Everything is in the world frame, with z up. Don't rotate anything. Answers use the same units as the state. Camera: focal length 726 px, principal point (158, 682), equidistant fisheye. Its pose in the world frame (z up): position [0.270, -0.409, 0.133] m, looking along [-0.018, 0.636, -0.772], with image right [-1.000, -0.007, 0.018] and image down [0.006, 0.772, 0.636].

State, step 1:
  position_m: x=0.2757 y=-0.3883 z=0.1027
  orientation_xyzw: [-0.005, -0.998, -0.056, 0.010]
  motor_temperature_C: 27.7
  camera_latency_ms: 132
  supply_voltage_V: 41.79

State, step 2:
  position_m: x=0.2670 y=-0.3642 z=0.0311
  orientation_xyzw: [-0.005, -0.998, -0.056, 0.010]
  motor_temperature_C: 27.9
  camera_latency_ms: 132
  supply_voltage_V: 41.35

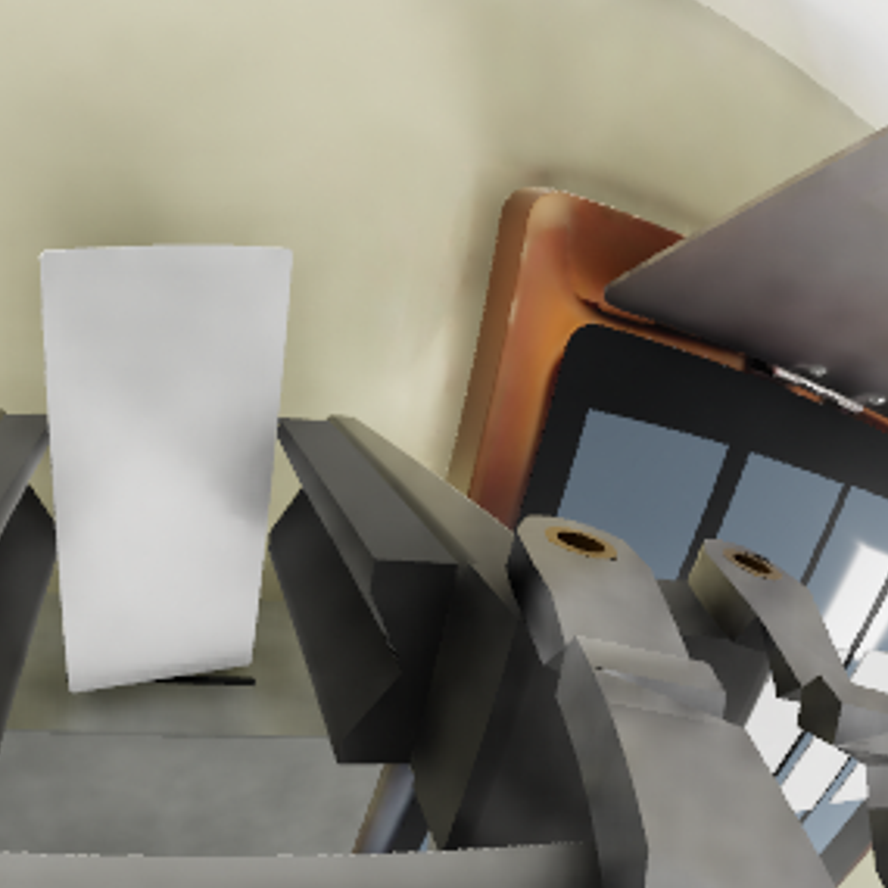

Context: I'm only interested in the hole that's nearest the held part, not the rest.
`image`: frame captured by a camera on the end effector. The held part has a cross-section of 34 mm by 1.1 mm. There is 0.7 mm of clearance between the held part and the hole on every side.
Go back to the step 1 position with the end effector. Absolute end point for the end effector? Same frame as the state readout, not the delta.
x=0.2757 y=-0.3883 z=0.1027
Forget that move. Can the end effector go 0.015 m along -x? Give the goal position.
x=0.2520 y=-0.3642 z=0.0311
